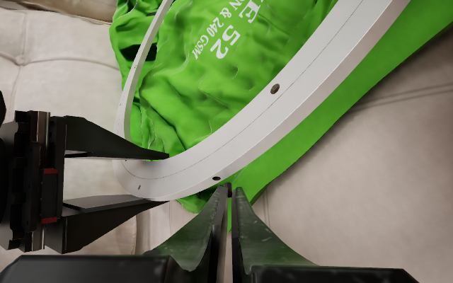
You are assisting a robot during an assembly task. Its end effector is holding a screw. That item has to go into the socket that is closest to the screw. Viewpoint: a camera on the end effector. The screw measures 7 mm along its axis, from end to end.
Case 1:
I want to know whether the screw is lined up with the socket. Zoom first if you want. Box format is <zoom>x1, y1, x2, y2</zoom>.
<zoom>180, 150, 280, 250</zoom>
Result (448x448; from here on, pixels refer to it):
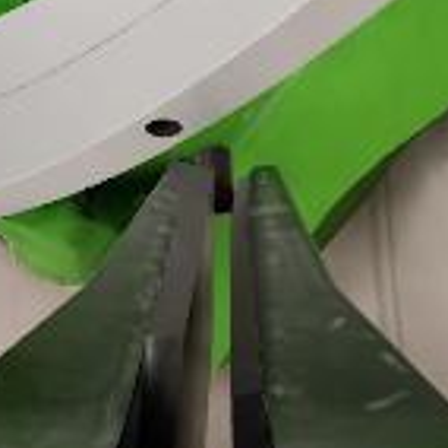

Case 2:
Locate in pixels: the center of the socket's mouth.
(163, 128)

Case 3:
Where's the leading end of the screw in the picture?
(214, 154)

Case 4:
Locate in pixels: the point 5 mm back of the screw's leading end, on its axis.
(215, 191)

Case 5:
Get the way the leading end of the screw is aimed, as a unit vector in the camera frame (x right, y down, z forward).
[-0.02, -0.75, 0.67]

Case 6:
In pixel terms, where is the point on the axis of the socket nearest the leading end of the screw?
(163, 142)

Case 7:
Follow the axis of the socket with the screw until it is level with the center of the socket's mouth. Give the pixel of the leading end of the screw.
(214, 141)

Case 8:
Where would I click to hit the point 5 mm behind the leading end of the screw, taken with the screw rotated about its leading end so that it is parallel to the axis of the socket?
(215, 193)

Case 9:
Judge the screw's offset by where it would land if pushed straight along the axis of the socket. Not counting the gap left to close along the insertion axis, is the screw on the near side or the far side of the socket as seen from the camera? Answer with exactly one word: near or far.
far

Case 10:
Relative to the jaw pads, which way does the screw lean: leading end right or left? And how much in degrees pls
3° left

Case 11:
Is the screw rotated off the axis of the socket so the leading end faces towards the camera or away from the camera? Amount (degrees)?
6° away

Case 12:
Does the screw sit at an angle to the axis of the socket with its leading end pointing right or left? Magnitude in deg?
1° left

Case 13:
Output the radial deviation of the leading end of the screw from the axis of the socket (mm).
7
